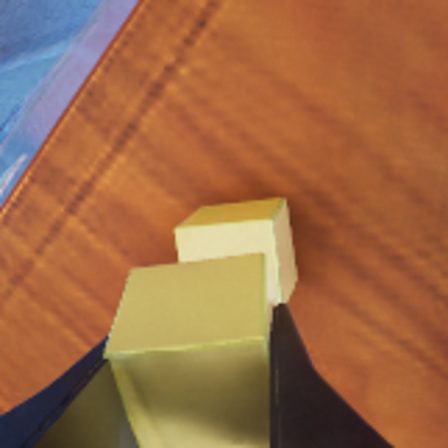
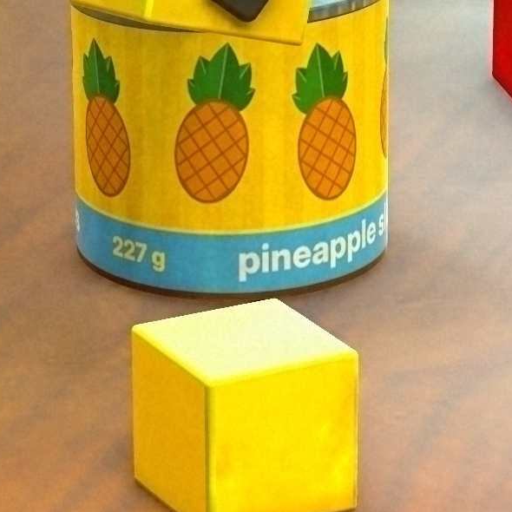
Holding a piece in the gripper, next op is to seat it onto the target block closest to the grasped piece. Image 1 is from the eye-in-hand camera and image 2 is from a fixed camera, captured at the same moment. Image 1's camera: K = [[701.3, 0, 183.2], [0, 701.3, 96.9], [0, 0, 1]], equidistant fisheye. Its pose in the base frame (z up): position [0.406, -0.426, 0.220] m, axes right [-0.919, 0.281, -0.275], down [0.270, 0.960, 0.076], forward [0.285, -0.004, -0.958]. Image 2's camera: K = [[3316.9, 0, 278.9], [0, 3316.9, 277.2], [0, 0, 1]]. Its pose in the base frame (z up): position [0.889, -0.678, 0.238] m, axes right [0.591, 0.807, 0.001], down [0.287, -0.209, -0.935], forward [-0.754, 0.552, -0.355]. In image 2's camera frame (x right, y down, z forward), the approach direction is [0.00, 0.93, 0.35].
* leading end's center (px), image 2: (184, 25)
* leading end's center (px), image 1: (211, 317)
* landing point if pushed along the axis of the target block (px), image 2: (187, 326)
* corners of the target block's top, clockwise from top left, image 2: (127, 324), (276, 295), (361, 351), (208, 383)
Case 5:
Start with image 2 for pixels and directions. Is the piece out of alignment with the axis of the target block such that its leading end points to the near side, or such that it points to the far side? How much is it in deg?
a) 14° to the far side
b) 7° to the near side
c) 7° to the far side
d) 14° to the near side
d
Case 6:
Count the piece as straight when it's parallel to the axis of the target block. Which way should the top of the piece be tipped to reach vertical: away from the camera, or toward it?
toward
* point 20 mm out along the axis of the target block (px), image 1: (212, 294)
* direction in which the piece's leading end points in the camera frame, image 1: [0.10, -0.32, 0.94]
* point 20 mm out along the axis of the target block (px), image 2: (243, 226)
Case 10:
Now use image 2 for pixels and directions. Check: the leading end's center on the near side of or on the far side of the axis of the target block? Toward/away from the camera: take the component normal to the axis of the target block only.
far side
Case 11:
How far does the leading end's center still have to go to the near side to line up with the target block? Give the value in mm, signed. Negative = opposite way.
5.2
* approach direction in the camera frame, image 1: [0.28, -0.08, 0.96]
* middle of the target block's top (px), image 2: (243, 337)
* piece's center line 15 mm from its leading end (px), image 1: (206, 362)
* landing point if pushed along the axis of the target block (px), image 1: (256, 248)
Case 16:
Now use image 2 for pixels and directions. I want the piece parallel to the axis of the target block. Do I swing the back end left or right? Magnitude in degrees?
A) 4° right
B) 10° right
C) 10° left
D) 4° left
C
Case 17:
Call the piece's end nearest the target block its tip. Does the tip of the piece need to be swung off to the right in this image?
Yes.
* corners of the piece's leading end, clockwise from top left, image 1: (129, 267), (266, 247), (288, 362), (163, 377)
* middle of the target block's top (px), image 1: (228, 270)
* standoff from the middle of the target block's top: 53.6 mm
